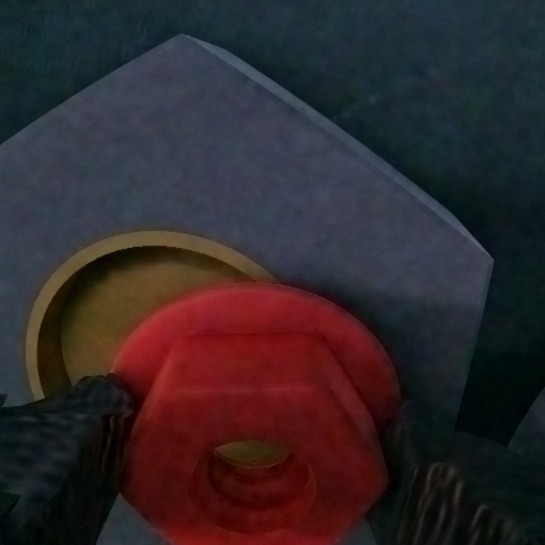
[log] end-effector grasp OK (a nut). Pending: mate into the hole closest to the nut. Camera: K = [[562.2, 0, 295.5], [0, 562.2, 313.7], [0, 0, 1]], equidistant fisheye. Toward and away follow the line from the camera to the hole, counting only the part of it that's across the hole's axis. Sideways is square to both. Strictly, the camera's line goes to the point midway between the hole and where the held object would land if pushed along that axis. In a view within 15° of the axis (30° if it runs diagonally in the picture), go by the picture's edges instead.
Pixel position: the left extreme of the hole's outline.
(38, 333)
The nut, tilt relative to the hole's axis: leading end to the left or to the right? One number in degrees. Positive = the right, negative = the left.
-8
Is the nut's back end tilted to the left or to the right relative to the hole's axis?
right
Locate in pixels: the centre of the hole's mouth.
(168, 389)
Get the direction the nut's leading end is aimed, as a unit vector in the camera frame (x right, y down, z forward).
[-0.05, -0.42, 0.91]
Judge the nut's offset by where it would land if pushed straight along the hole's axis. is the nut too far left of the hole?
no
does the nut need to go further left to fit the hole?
yes
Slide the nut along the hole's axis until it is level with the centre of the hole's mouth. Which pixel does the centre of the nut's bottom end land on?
(258, 393)
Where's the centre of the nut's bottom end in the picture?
(252, 417)
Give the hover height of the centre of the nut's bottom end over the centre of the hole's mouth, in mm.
5.5
